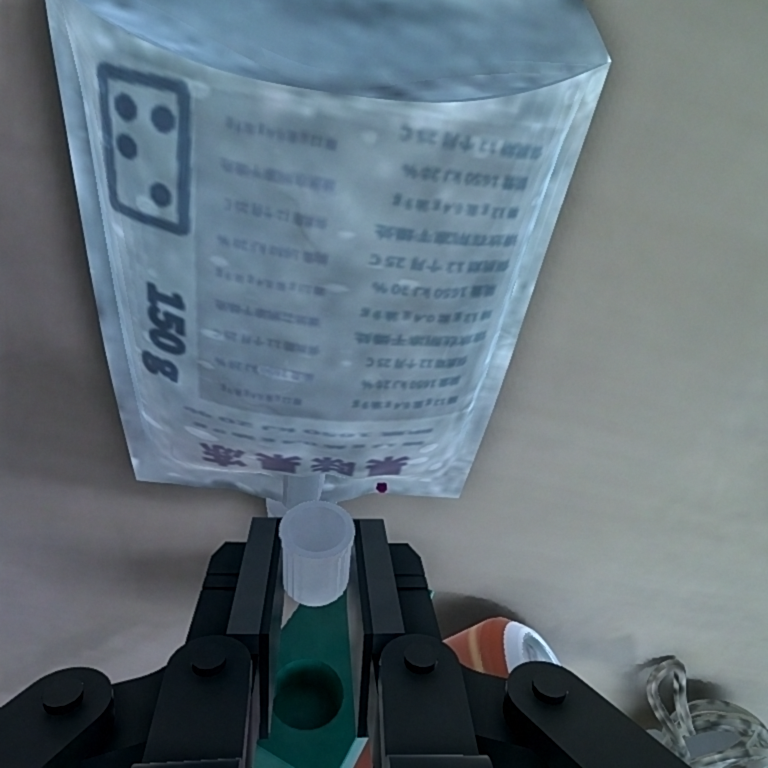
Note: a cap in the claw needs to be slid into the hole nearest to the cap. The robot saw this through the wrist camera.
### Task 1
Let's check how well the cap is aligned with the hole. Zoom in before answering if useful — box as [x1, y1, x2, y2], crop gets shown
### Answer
[100, 438, 430, 768]
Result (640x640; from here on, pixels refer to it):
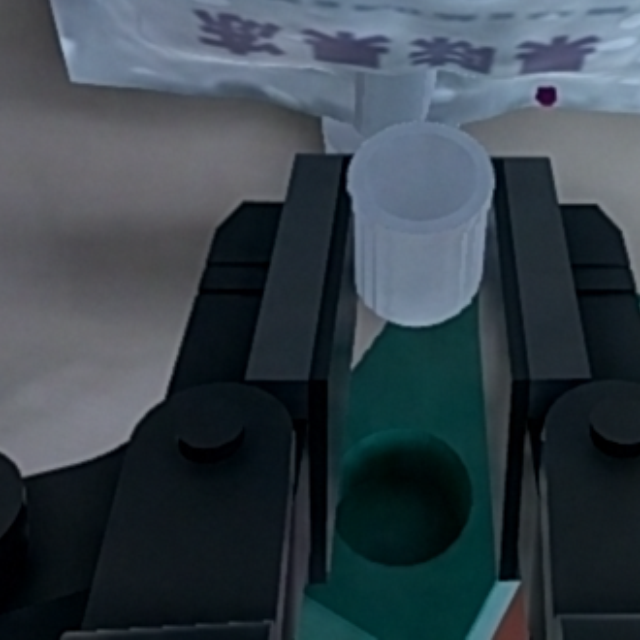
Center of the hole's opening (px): (401, 494)
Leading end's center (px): (417, 278)
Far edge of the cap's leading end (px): (425, 227)
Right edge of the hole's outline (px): (472, 502)
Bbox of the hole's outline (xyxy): [327, 428, 472, 566]
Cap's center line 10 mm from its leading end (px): (419, 219)
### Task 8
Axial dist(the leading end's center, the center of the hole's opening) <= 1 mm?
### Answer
No
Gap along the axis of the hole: 24.4 mm
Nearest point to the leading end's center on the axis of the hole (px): (420, 366)
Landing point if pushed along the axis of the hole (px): (399, 407)
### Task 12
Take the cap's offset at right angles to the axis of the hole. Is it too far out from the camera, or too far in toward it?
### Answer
Too far out from the camera, 10.8 mm.
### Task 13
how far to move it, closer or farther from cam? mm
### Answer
closer, 10.8 mm
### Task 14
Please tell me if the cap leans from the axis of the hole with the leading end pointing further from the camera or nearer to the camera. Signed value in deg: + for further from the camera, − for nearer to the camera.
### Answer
+1.8
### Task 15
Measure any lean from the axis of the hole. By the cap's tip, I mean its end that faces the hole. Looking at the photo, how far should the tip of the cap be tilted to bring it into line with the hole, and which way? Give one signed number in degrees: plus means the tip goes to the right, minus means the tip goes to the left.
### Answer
-3.6°
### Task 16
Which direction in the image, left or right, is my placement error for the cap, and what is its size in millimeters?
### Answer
Left, 1.6 mm
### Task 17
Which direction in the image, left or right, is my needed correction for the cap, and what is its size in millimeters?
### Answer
Right, 1.6 mm
